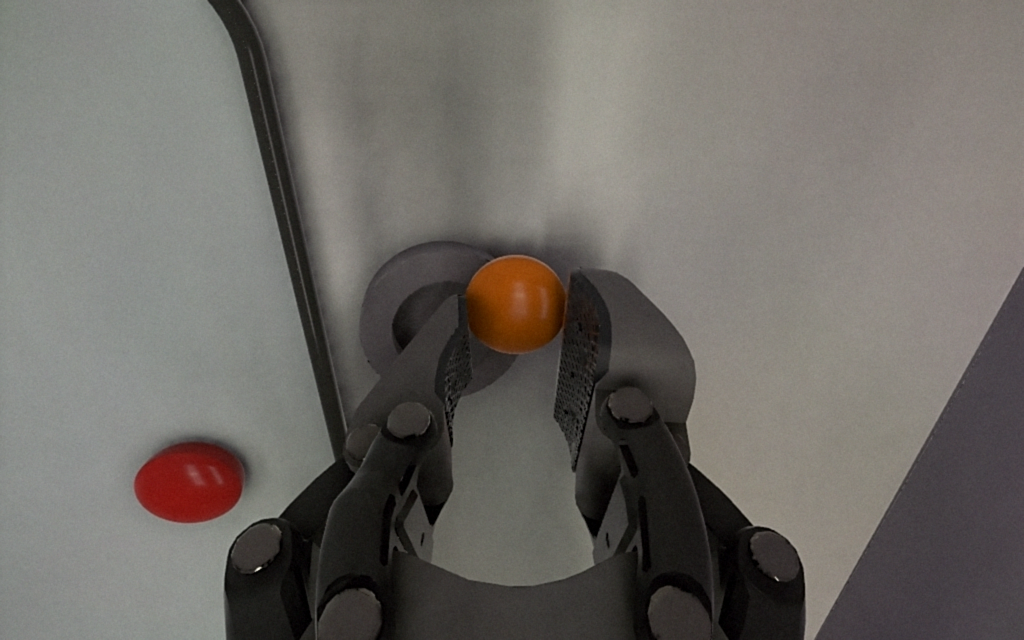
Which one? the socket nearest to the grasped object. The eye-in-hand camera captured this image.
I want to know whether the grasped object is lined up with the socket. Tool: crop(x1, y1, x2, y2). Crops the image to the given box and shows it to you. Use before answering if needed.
crop(330, 20, 770, 460)
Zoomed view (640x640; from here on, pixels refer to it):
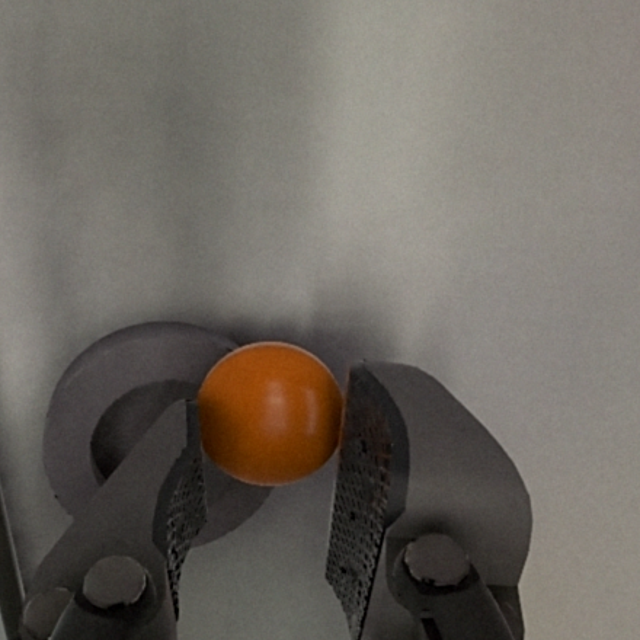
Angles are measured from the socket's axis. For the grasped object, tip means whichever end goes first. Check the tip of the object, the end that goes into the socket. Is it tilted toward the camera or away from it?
Away from it
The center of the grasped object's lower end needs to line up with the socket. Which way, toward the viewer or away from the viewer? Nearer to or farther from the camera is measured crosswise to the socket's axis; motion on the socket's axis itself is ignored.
Away
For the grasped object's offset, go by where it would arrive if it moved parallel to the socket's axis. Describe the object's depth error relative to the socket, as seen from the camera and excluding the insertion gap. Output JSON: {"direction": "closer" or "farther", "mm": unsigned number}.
{"direction": "closer", "mm": 4.8}
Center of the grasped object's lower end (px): (269, 407)
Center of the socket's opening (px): (170, 453)
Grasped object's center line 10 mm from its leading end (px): (270, 427)
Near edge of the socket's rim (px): (140, 385)
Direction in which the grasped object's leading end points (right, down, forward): [0.00, -0.41, 0.91]
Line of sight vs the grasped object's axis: 22°
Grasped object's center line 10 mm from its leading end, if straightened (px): (281, 427)
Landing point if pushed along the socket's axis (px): (263, 396)
